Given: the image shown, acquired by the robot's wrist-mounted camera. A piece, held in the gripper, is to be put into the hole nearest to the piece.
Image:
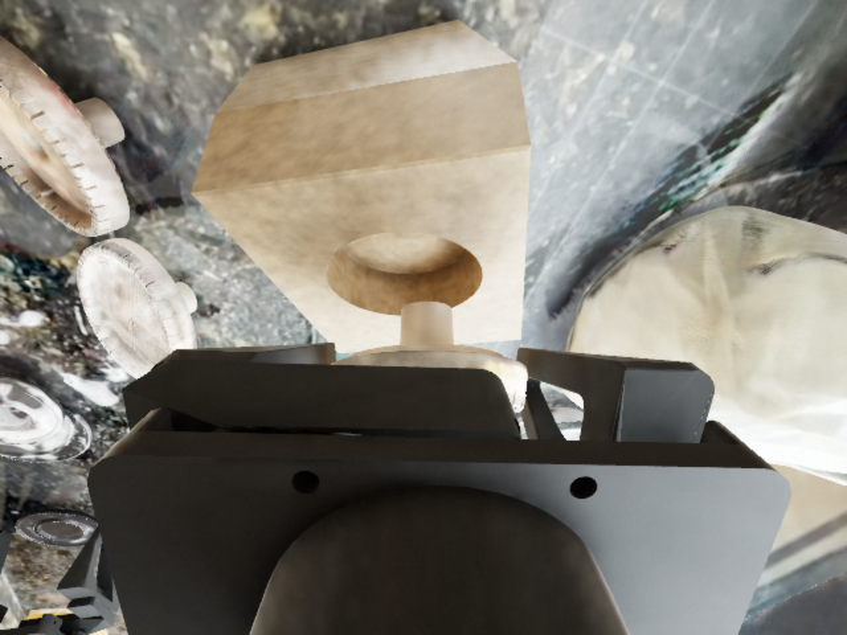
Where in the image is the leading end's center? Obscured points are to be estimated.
(426, 309)
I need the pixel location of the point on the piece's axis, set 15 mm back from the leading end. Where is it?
(426, 348)
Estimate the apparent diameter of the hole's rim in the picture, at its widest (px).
157
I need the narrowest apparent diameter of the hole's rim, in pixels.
84
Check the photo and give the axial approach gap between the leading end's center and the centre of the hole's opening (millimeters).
13.4
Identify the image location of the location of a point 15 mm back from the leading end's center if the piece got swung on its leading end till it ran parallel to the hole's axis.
(427, 346)
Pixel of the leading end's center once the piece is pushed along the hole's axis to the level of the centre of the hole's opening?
(426, 279)
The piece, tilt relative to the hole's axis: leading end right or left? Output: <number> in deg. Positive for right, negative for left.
0.2
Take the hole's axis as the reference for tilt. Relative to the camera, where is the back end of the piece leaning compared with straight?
Away from the camera
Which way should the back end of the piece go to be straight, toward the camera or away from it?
Toward the camera, by 9.2°.
